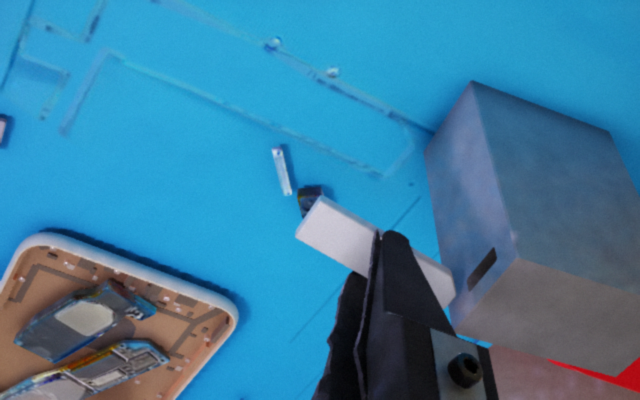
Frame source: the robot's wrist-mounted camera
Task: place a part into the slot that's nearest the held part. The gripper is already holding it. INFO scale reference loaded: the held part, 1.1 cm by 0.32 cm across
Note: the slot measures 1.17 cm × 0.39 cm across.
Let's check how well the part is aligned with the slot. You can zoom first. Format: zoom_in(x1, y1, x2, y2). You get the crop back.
zoom_in(290, 120, 540, 370)
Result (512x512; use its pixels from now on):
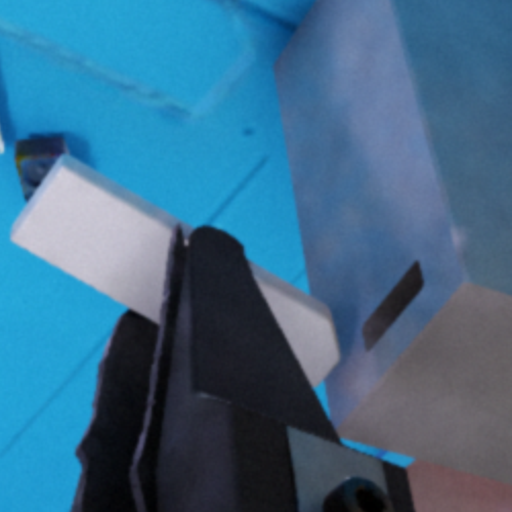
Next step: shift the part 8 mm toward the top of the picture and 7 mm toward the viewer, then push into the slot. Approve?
No. Swing the part's back end 13° toward the bottom of the picture and 4° toward the viewer, pivoting on its leading end. Roll it 13° clockwise, as seen from its back end. Then make that move, and guide it straight in.
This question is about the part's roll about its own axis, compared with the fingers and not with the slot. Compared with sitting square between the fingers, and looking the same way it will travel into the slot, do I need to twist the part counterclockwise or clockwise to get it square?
clockwise
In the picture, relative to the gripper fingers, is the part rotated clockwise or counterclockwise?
It's rotated counterclockwise.
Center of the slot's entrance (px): (392, 306)
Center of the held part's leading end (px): (330, 363)
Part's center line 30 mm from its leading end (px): (100, 231)
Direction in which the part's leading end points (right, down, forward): [0.85, 0.49, 0.18]
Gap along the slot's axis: 1 mm
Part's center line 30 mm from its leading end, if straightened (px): (80, 292)
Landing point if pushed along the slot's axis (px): (342, 367)
